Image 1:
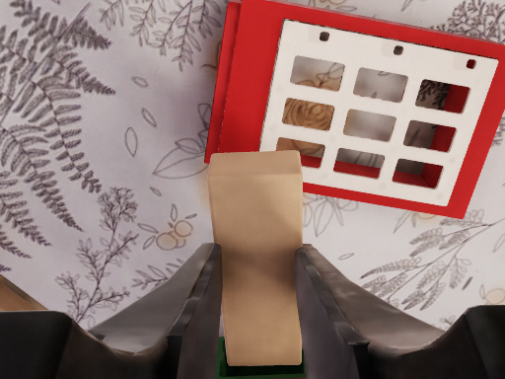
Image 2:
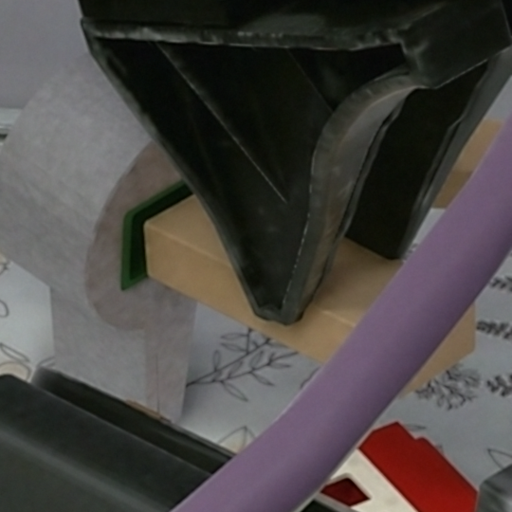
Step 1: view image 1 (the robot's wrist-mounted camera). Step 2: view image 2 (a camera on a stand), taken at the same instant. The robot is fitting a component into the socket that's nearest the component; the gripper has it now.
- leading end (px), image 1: (264, 349)
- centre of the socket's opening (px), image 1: (263, 355)
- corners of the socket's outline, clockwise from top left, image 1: (222, 339), (303, 335), (307, 373), (218, 377)
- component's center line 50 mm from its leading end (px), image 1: (258, 235)
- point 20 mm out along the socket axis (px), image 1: (259, 308)
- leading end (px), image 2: (184, 226)
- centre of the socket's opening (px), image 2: (177, 220)
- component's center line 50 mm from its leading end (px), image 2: (348, 305)
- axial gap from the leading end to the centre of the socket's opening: 3 mm
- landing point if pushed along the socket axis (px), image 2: (175, 220)
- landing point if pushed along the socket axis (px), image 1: (264, 356)

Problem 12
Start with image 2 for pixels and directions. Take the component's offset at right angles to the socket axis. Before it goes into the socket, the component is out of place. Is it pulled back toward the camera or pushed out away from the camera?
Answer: Pulled back

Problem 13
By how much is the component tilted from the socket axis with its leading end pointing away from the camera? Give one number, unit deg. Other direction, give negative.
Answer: 8

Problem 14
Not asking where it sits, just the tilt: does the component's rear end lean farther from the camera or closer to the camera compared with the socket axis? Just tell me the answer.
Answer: closer

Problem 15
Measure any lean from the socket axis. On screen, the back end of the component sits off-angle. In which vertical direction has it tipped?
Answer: Up

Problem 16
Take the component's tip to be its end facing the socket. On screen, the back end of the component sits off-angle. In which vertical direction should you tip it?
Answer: Down

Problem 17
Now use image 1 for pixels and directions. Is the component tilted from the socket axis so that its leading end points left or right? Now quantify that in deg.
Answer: left, 1°
